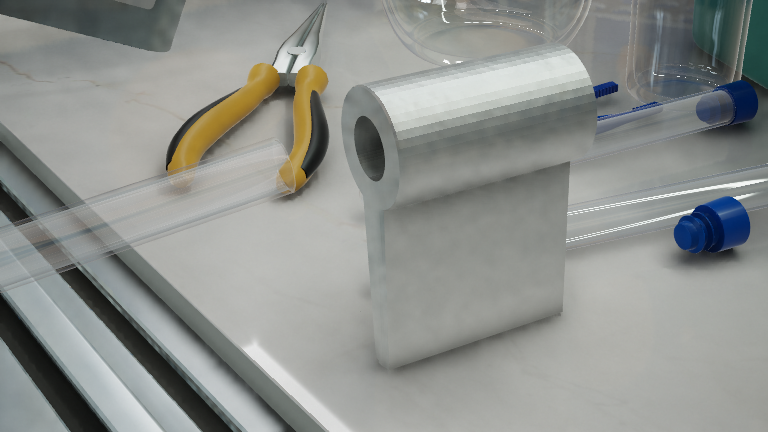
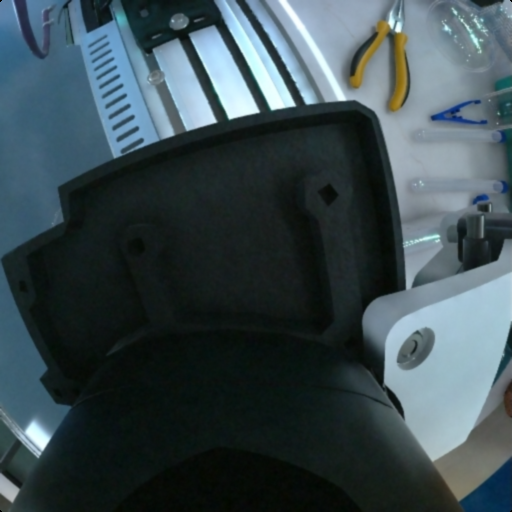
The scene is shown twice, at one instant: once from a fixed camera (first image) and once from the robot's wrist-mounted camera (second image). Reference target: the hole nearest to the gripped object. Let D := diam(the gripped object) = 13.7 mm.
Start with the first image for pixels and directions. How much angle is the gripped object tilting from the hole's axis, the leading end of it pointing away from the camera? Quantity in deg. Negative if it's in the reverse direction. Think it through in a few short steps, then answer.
Leading end at [283, 164]
50 mm back along its center line: [73, 235]
If it were straight, that would be at [70, 216]
The difference has a component of 2.5 px farther from the camera
At about 0.73 px/mm, that's 2.5 / 0.73 = 3.4 mm
Its tail end leans asin(3.4 / 50) = 4° that way, so its leading end points closer to the camera
So: -4
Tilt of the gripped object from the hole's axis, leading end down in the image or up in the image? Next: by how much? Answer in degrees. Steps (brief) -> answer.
Leading end at [283, 164]
50 mm back along its center line: [73, 235]
If it were straight, that would be at [70, 216]
The difference has a component of 19.0 px down in the image
At about 4.62 px/mm, that's 19.0 / 4.62 = 4.1 mm
Its tail end leans asin(4.1 / 50) = 5° that way, so its leading end points up in the image
So: Up, 5°
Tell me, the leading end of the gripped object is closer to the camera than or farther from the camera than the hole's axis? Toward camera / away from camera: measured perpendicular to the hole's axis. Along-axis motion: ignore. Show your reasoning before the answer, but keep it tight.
The first image: leading end at [283, 164], hole at [369, 148]
The second image: leading end at [433, 236], hole at [455, 237]
Let g be the gap along the axis, d the offset away from the first image's camera, and s the offset downward in the first image
s ≈ -1.1 mm
In the first image it looks 20.2 mm out along the axis: 0.91 g + 0.4 d = 20.2
In the second image it looks -5.3 mm across the axis (down is positive): -1.0 d + 0.06 s = -5.3
Solving: g = 19.9 mm, d = 5.2 mm
So: Farther
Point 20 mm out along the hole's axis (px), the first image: [291, 167]
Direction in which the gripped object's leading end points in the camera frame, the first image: [0.89, -0.32, 0.33]
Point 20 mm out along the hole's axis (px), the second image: [435, 245]
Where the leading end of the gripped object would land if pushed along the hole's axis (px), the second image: [453, 228]
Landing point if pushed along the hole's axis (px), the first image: [359, 146]
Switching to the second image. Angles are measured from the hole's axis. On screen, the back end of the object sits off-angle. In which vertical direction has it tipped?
Up
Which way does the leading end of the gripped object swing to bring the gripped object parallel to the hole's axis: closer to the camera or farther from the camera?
Farther
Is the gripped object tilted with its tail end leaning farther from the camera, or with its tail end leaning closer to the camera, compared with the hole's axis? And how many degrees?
Farther, 5°
